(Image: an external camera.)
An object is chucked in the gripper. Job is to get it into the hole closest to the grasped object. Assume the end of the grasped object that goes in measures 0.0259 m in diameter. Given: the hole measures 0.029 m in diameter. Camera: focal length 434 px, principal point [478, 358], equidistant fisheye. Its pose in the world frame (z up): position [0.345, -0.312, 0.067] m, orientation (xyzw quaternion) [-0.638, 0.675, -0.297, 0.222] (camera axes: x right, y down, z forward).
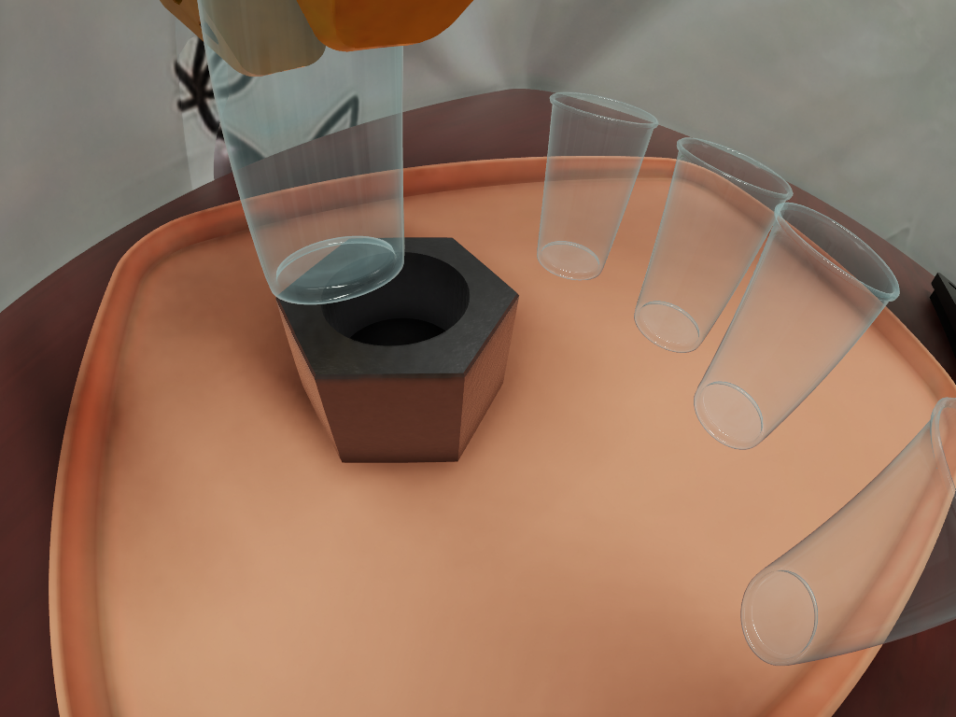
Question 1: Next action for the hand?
Tilt the object's rear end 3 degrees to the right and 9 degrees toward the viewer, pivoting on its leading end. Move the object 10.1 mm to the right and 4.8 mm away from the viewer. Then guide it straight in.

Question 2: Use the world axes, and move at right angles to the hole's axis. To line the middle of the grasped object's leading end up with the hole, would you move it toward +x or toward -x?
+x

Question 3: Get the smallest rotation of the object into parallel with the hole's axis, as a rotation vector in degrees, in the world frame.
[4, -8, 0]

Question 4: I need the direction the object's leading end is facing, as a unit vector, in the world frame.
[-0.15, -0.07, -0.99]
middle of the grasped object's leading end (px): [336, 268]
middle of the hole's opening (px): [394, 292]
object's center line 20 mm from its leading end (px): [317, 152]
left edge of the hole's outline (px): [320, 302]
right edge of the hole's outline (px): [467, 284]
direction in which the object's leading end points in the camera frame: [0.01, 0.78, 0.62]
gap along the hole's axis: 10.5 mm
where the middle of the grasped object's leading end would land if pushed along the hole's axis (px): [343, 315]
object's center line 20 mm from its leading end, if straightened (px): [322, 156]
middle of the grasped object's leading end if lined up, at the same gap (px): [392, 246]
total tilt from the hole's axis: 9 degrees
